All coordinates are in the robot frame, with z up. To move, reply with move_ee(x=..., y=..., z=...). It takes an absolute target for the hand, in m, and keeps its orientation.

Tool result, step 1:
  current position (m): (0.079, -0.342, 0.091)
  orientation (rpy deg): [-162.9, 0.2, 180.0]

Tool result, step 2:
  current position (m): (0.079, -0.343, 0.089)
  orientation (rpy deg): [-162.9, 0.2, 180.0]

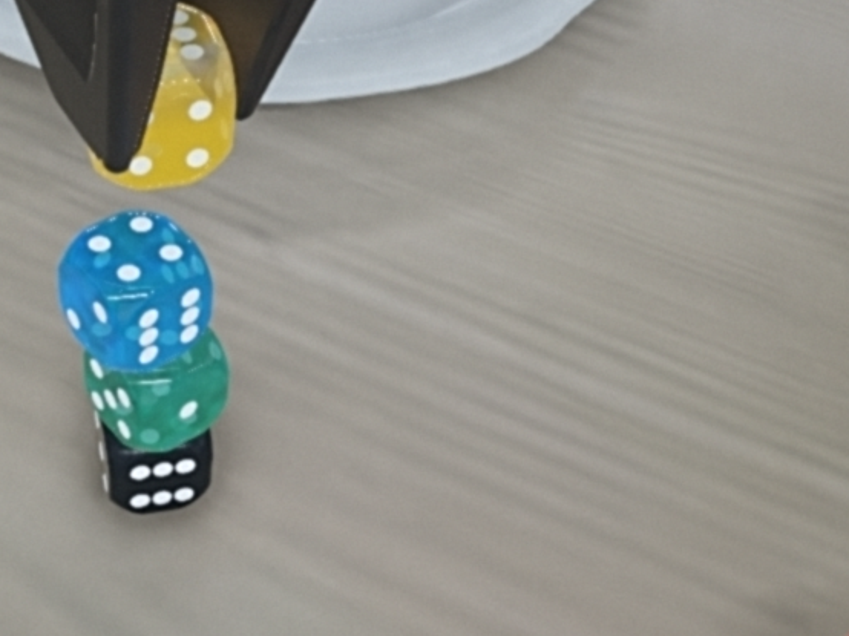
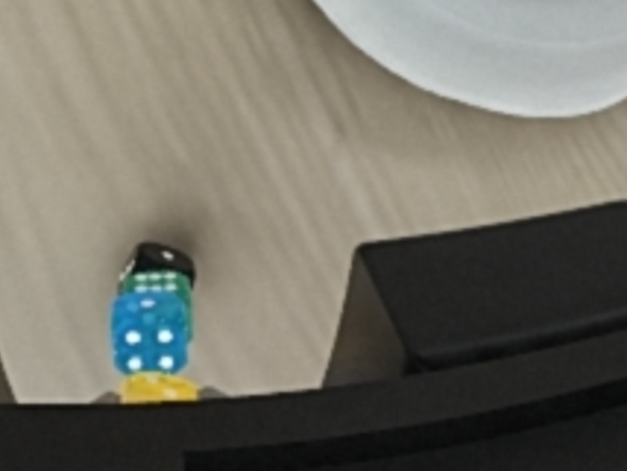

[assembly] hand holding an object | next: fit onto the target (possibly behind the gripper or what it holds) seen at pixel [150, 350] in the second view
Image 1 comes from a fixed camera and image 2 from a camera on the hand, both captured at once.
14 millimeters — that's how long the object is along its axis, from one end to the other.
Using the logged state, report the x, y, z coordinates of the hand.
(0.079, -0.343, 0.089)
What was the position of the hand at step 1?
(0.079, -0.342, 0.091)
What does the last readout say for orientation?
[-162.9, 0.2, 180.0]
